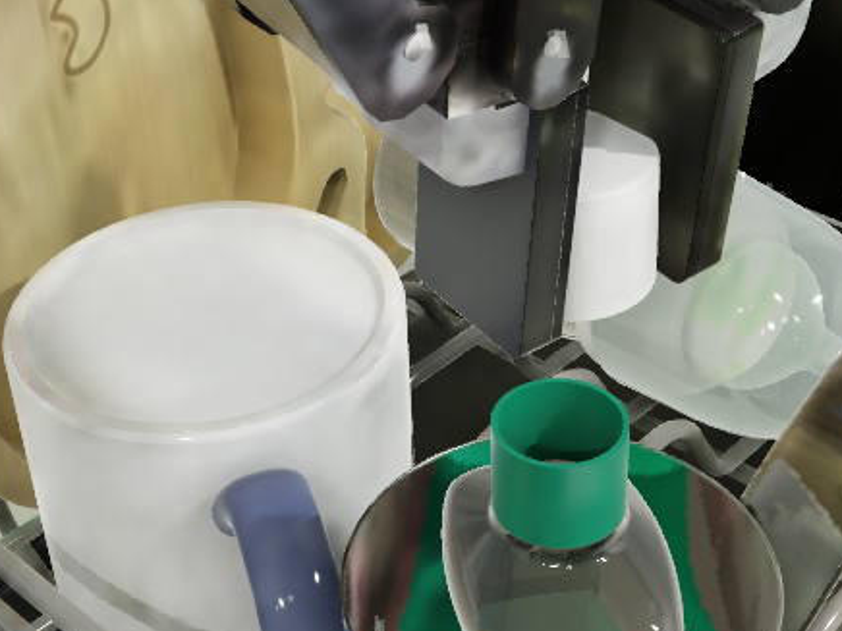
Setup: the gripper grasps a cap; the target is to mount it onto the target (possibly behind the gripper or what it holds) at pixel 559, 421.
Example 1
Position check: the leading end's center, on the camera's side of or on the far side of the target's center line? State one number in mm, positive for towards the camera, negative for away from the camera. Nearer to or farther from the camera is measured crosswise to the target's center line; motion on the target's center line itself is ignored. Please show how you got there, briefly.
Leading end at [565, 270], target at [559, 421]
Gap along the axis ≈ 31.6 mm
Pushed straight on, it lands at [561, 454]
Its miss has a component of 33.8 px towards the camera
Scale that way ≈ 4.55 px/mm
Offset = 33.8 / 4.55 = 7.4 mm
Answer: +7.4
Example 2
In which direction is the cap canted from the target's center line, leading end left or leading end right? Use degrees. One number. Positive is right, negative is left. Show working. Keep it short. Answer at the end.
Leading end at [565, 270]
10 mm back along its center line: [565, 205]
If it were straight, that would be at [567, 206]
The difference has a component of 1.3 px left
At about 7.91 px/mm, that's 1.3 / 7.91 = 0.2 mm
Its back end leans asin(0.2 / 10) = 1° that way, so its leading end points right
Answer: +1
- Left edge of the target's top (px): [489, 418]
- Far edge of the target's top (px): [560, 377]
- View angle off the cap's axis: 56°
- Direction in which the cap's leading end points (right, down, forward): [0.06, 0.84, 0.53]
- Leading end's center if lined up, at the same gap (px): [563, 239]
